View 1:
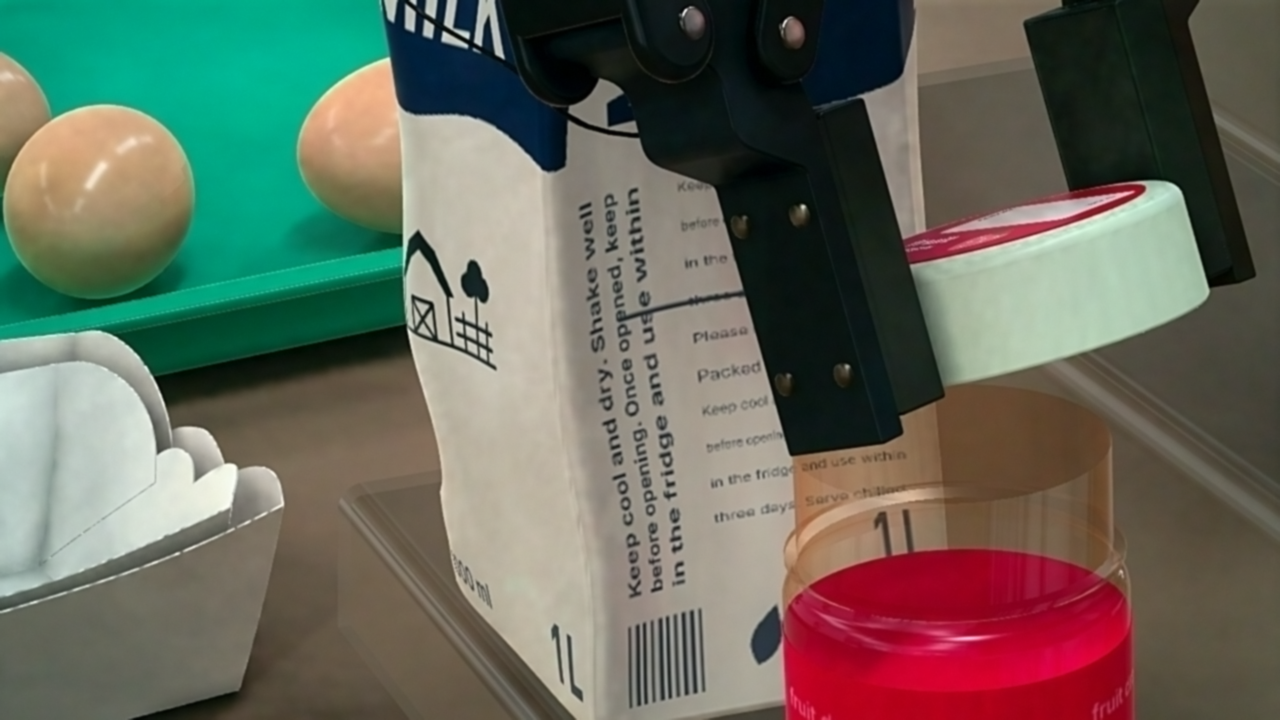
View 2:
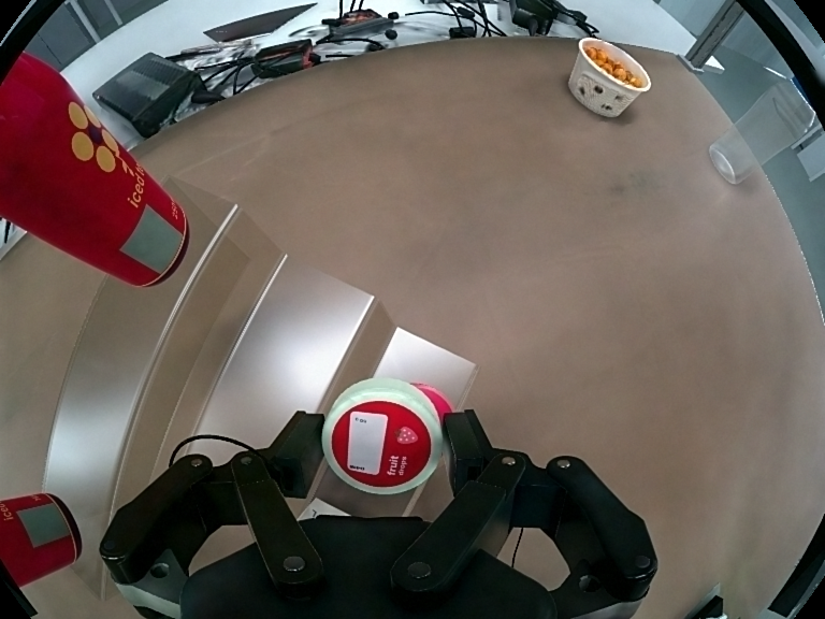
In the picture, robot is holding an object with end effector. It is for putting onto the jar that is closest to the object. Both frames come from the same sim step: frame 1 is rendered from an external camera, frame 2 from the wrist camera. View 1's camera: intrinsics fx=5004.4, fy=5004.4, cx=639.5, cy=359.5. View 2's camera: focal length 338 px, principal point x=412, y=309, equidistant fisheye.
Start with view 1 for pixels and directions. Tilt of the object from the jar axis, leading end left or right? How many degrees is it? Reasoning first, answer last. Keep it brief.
Leading end at x=1030, y=341
10 mm back along its center line: x=1012, y=277
If it were straight, that would be at x=1027, y=278
The difference has a component of 14.7 px left
At about 6.74 px/mm, that's 14.7 / 6.74 = 2.2 mm
Its rear end leans asin(2.2 / 10) = 13° that way, so its leading end points right
Final answer: Right, 13°

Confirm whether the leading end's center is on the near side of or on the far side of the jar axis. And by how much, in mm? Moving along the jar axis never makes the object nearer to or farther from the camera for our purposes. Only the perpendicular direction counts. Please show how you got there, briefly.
Leading end at x=1030, y=341, jar at x=951, y=440
Gap along the axis ≈ 10.9 mm
Pushed straight on, it lands at x=1032, y=409
Its miss has a component of 28.2 px to the far side
Scale that way ≈ 2.52 px/mm
Offset = 28.2 / 2.52 = 11.2 mm
Final answer: Far side, 11.2 mm

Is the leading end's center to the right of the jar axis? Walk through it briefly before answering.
Leading end at x=1030, y=341, jar at x=951, y=440
Gap along the axis ≈ 10.9 mm
Pushed straight on, it lands at x=1032, y=409
Its miss has a component of 82.3 px right
Scale that way ≈ 6.73 px/mm
Offset = 82.3 / 6.73 = 12.2 mm
Final answer: Yes

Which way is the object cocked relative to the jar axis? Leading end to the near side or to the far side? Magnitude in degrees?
Near side, 13°
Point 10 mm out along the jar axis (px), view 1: x=948, y=377
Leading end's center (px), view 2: x=383, y=430
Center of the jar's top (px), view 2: x=416, y=431
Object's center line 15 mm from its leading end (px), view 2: x=381, y=444
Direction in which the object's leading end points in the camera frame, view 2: [-0.02, -0.09, 1.00]
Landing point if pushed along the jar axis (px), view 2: x=384, y=427

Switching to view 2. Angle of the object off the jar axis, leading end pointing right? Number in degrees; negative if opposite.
+1

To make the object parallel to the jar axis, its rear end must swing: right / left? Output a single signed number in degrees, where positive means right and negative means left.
+1

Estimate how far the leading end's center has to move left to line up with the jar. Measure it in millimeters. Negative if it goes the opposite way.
-16.5

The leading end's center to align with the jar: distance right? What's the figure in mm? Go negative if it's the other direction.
+16.5
